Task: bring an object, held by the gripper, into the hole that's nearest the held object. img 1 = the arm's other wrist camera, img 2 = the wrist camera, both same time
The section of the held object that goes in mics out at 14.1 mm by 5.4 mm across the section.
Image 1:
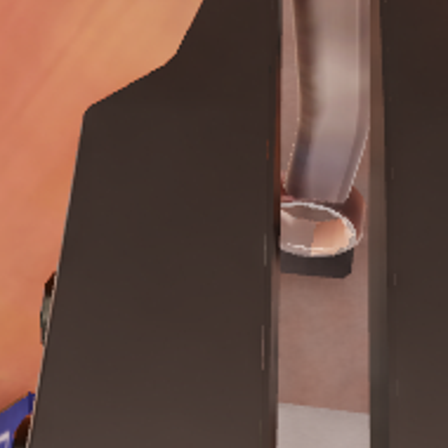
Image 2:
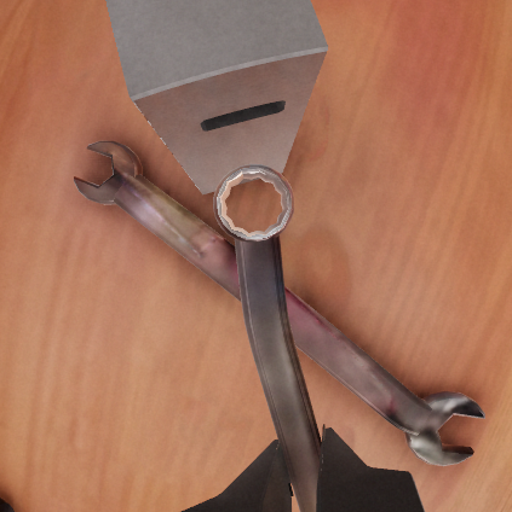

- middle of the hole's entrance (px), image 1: (296, 250)
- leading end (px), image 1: (310, 242)
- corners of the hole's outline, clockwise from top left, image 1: (245, 221), (356, 233), (350, 280), (236, 267)
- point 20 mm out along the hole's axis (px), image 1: (290, 175)
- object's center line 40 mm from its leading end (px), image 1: (299, 50)
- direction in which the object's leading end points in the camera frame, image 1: [0.03, 0.62, 0.78]
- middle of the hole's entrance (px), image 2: (243, 115)
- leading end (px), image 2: (243, 166)
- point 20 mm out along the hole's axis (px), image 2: (271, 213)
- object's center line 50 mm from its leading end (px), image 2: (314, 427)
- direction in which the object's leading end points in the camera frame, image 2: [-0.27, -0.94, -0.23]
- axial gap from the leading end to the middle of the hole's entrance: 11 mm
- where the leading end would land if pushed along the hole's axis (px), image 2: (227, 112)
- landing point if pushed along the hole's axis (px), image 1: (312, 280)
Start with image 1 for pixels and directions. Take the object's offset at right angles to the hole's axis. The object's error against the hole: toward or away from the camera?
Toward
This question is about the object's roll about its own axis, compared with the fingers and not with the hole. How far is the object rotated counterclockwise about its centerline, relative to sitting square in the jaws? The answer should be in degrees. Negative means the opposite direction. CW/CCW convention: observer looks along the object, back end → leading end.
-7
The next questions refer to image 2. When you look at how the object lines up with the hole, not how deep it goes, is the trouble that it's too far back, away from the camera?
No
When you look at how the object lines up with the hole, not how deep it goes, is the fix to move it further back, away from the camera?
Yes
